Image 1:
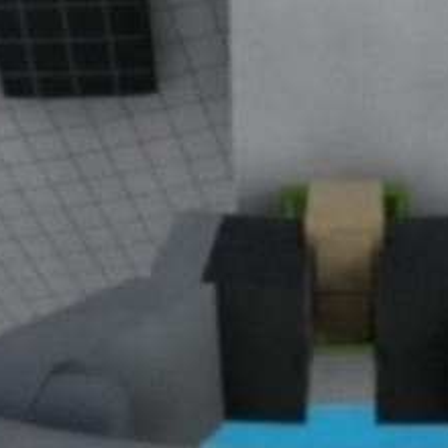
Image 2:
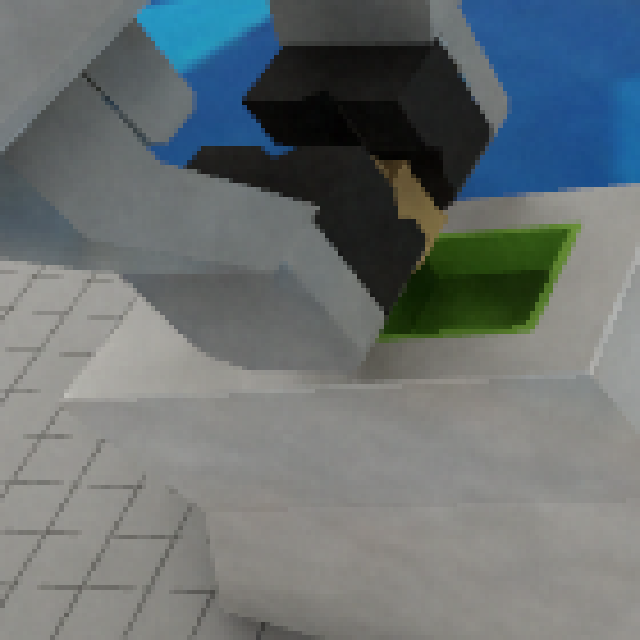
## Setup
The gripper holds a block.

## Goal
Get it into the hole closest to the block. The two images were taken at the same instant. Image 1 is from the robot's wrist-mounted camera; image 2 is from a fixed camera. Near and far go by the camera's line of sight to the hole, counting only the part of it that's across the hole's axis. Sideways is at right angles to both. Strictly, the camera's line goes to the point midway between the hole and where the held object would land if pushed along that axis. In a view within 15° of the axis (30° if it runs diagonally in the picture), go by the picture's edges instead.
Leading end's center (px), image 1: x=345, y=242
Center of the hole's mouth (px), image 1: x=344, y=274
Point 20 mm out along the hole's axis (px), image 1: x=344, y=353
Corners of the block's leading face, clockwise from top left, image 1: x=310, y=180, x=381, y=180, x=378, y=299, x=310, y=298
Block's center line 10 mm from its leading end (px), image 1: x=343, y=285
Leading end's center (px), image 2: x=370, y=244
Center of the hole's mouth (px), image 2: x=464, y=281
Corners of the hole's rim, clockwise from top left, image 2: x=410, y=241, x=571, y=228, x=525, y=326, x=353, y=336
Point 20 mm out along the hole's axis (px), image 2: x=363, y=161
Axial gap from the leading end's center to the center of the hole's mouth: 7 mm
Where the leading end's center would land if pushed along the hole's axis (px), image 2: x=406, y=284
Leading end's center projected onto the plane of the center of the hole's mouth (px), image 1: x=345, y=219
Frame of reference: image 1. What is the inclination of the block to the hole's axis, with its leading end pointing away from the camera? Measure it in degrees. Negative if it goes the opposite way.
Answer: -5
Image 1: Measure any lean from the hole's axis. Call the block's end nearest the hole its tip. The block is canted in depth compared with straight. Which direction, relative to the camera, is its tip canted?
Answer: Toward the camera
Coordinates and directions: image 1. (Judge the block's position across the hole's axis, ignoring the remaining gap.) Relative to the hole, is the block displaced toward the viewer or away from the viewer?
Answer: Toward the viewer
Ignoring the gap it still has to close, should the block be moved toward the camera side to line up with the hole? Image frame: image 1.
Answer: No
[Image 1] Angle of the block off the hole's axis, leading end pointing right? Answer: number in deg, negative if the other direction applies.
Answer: +1
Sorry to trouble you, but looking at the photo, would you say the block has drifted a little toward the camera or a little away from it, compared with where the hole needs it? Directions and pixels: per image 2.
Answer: away
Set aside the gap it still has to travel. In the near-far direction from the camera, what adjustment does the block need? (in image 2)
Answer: Move it nearer the camera.
